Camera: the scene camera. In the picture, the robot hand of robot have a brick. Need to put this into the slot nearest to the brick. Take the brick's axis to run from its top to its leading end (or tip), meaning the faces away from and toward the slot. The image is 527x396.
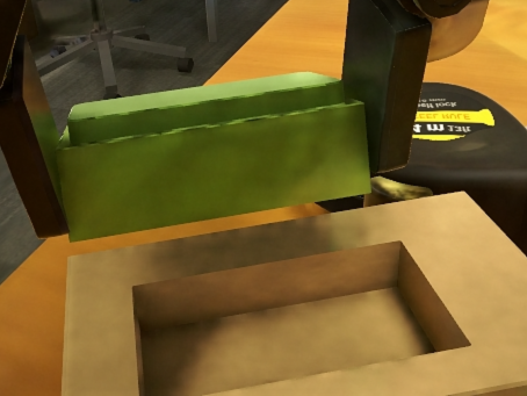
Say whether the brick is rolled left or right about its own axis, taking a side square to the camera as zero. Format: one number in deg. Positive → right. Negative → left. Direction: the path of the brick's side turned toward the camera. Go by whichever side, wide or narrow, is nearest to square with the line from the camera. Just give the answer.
7
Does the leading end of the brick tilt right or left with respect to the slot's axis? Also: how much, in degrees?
right, 3°
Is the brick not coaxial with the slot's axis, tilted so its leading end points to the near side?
yes
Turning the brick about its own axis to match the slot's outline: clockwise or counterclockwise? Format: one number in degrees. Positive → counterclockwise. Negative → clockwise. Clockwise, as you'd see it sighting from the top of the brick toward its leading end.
-1
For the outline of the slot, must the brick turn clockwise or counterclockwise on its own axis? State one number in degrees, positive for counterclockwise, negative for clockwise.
-1
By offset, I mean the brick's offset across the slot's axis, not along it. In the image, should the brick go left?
No
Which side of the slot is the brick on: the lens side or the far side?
the far side
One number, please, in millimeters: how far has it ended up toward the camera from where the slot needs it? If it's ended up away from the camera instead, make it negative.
-21 mm
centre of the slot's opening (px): (286, 313)
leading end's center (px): (212, 196)
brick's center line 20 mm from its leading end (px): (201, 111)
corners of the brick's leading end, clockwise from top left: (77, 200), (323, 160), (373, 192), (70, 243)
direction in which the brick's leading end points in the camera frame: [0.13, 0.98, 0.16]
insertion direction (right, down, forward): [0.10, 0.88, 0.47]
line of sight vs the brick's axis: 73°
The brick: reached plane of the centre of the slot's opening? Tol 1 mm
no
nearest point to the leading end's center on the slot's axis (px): (284, 253)
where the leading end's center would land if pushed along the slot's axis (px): (218, 251)
